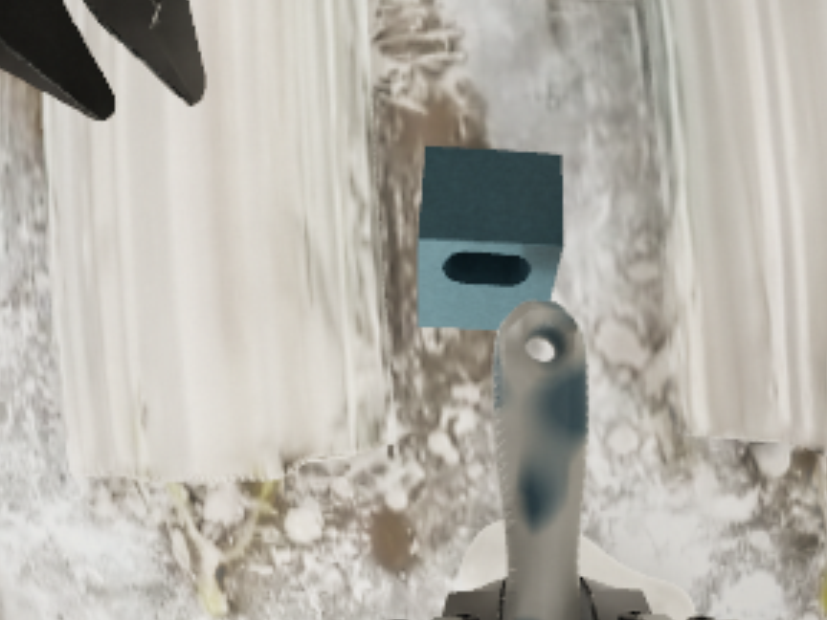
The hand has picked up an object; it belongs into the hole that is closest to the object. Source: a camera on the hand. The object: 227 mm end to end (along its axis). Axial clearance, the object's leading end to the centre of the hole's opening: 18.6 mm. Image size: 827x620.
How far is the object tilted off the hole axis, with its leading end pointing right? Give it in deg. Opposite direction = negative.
-1
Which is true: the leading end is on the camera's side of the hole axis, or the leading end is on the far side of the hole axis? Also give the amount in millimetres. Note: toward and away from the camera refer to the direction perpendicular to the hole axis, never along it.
Camera's side, 10.6 mm
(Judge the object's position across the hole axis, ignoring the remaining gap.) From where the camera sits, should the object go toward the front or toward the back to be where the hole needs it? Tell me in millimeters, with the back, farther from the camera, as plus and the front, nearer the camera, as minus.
+10.6 mm
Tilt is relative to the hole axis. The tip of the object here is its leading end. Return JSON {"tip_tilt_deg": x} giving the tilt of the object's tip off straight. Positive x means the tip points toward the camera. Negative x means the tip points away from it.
{"tip_tilt_deg": 8}
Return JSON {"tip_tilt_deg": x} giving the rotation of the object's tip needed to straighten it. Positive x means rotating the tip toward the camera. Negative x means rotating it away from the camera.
{"tip_tilt_deg": -8}
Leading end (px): (539, 303)
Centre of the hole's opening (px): (486, 269)
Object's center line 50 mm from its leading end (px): (544, 479)
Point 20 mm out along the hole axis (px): (485, 326)
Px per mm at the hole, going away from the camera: 1.9
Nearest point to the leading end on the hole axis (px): (485, 322)
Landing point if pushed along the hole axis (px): (539, 249)
